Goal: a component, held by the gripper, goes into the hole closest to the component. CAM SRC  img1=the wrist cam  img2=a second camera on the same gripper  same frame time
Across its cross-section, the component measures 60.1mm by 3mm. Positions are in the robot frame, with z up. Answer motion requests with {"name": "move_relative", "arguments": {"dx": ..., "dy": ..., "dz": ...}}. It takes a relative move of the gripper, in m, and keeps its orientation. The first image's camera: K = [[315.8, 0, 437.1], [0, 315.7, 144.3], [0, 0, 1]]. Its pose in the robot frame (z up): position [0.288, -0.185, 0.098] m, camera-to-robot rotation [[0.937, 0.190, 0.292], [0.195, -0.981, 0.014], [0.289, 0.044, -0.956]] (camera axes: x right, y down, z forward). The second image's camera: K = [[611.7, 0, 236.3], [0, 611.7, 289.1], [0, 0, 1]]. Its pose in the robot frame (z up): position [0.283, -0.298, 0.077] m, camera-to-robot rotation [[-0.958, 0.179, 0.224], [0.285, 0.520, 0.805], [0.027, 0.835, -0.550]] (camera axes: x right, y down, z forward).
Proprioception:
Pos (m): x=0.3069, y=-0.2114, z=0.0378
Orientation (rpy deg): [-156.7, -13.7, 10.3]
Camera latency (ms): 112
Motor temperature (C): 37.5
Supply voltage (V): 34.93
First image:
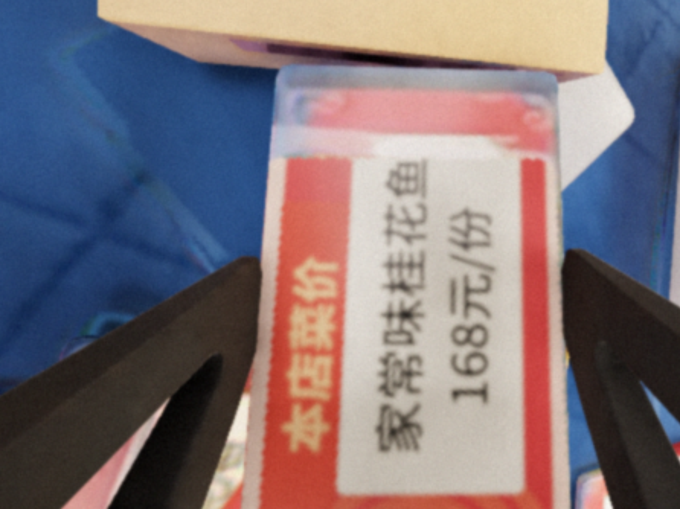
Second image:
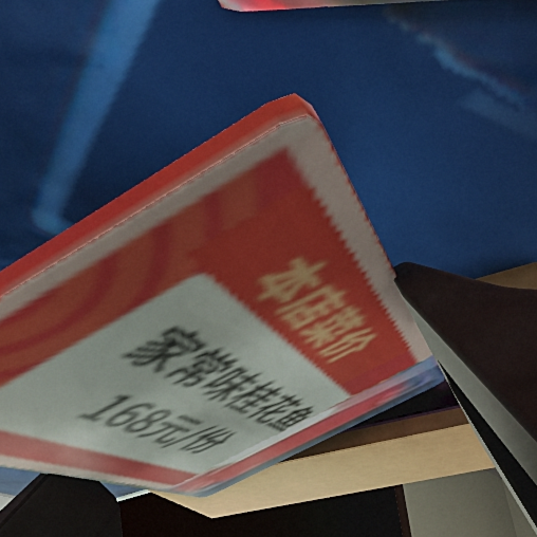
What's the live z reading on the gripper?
0.0378
